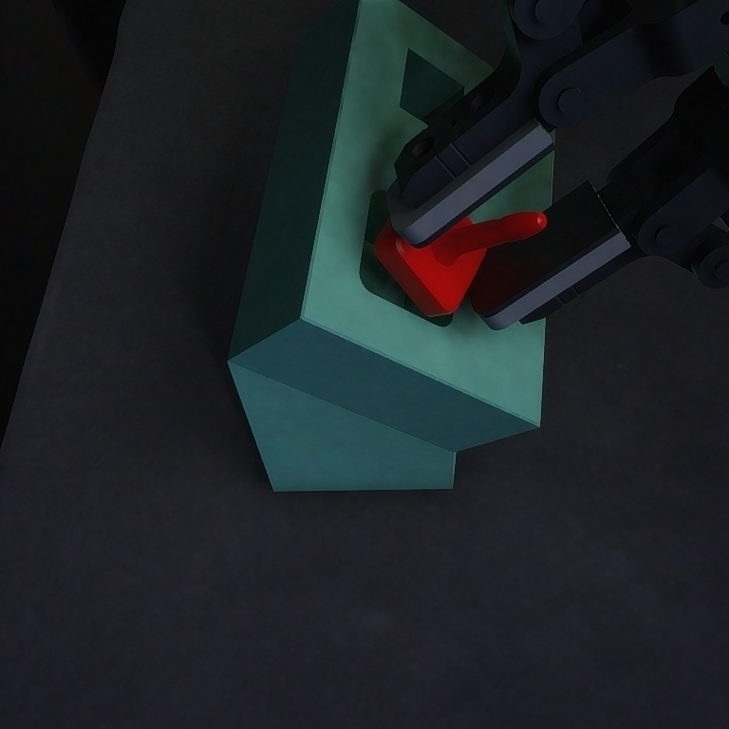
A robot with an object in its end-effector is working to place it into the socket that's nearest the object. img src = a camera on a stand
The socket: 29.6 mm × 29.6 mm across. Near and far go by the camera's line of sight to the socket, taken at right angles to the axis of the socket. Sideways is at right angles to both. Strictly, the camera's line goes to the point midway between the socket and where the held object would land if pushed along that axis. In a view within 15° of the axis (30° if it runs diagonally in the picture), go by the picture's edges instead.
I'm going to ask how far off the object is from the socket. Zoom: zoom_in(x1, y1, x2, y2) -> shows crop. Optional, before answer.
zoom_in(300, 150, 650, 500)
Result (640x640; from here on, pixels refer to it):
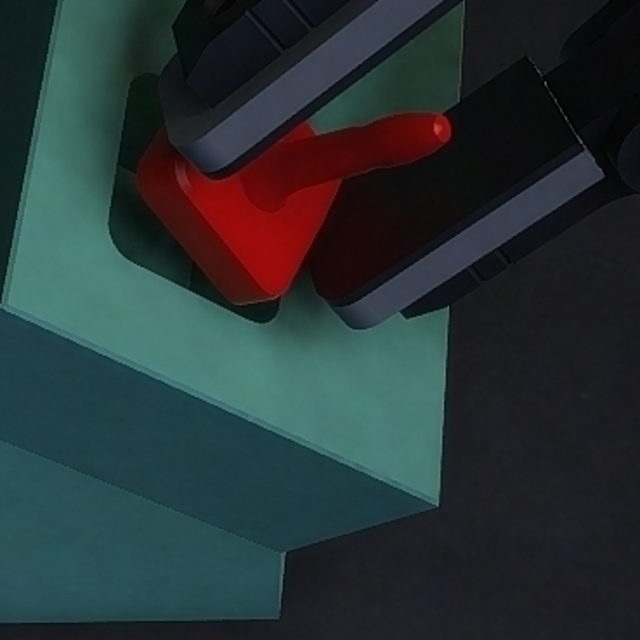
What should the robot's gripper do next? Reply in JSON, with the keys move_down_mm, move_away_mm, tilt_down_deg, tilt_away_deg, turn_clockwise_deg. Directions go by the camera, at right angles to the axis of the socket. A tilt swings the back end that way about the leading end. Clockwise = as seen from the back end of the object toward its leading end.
{"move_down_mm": 0.5, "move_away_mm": 0.5, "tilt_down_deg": -12, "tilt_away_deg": 1, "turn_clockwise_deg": -19}
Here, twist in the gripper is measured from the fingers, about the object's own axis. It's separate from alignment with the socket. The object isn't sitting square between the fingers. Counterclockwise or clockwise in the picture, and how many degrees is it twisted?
Clockwise, 7.0°
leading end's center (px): (221, 183)
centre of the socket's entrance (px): (205, 198)
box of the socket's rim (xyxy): [103, 60, 295, 333]
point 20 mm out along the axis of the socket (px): (305, 140)
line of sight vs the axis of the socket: 46.5 deg
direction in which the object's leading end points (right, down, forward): [-0.67, 0.08, 0.74]
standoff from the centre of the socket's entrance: 4.4 mm
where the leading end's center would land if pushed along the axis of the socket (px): (200, 195)
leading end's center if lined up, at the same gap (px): (226, 186)
